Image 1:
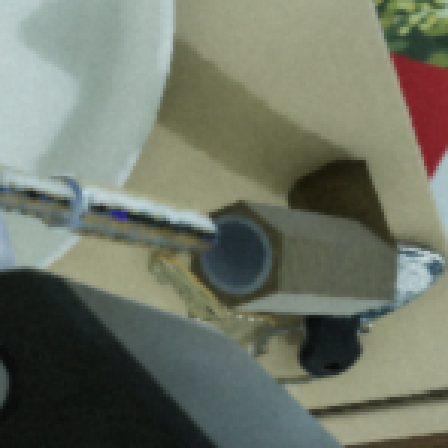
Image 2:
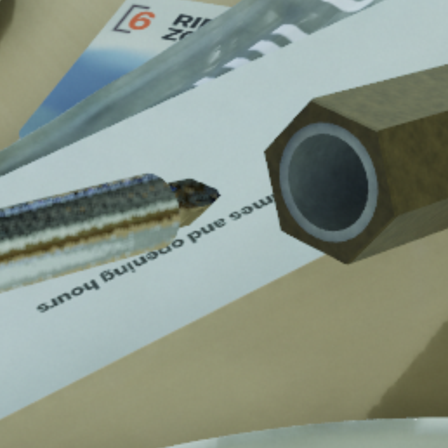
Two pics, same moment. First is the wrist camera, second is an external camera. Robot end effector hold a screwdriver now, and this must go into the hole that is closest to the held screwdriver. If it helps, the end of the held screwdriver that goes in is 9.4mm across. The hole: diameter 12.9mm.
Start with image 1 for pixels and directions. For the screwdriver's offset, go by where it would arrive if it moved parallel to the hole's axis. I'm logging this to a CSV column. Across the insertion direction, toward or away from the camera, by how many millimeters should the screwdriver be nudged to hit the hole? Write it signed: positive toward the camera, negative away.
-4.4
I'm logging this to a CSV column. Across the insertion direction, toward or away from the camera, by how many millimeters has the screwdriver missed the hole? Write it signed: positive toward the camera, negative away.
4.4
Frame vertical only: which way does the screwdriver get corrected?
Toward the bottom
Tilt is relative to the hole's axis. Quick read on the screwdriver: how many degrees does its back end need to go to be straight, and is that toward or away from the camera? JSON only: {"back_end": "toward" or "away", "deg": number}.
{"back_end": "away", "deg": 2.9}
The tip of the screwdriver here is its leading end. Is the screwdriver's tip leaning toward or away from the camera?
It's leaning away from the camera.
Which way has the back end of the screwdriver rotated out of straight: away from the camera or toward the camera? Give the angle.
Toward the camera, 2.9°
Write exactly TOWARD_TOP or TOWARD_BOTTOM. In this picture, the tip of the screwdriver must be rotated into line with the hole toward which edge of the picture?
TOWARD_TOP
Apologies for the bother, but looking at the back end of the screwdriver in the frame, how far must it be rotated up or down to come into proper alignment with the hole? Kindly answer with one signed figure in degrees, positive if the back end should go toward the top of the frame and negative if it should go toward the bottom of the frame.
-2.4°
